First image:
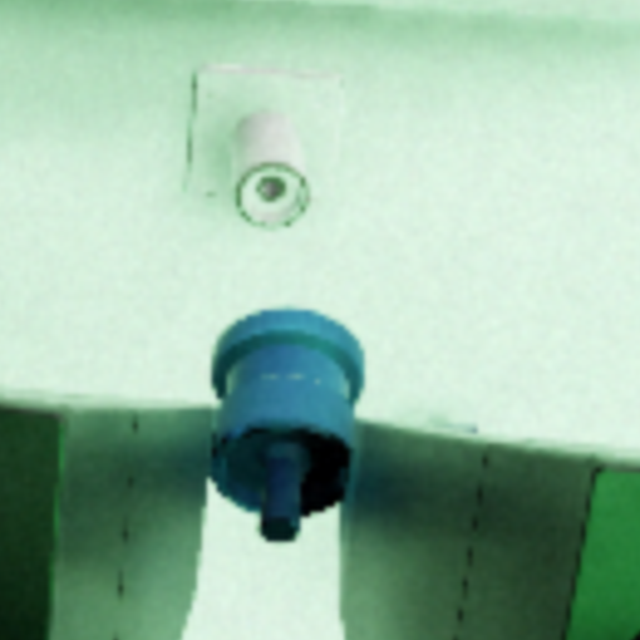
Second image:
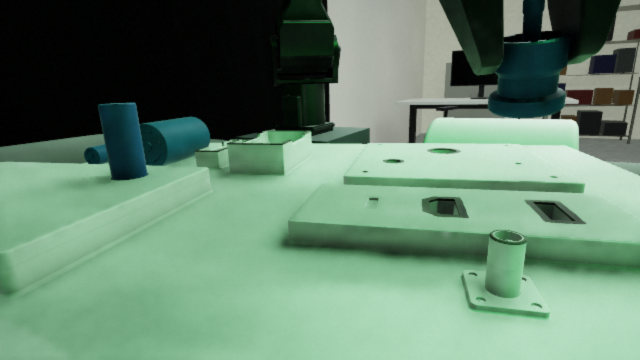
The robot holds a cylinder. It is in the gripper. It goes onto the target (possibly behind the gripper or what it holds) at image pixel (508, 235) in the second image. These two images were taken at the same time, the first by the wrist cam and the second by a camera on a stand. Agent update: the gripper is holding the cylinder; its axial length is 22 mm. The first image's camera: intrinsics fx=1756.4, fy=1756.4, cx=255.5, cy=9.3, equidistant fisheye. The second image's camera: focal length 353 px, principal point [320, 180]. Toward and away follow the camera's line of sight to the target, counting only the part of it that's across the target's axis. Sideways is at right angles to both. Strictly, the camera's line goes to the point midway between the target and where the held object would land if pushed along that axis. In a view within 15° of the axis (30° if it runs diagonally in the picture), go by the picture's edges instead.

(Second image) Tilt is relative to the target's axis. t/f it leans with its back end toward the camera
true

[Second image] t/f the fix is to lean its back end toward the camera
false

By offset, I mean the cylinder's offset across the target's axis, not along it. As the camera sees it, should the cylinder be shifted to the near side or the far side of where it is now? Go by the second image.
the far side

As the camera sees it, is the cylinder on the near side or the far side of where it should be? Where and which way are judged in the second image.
the near side

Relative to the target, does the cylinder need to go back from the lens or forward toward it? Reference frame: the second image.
Back from the lens, 2 mm.
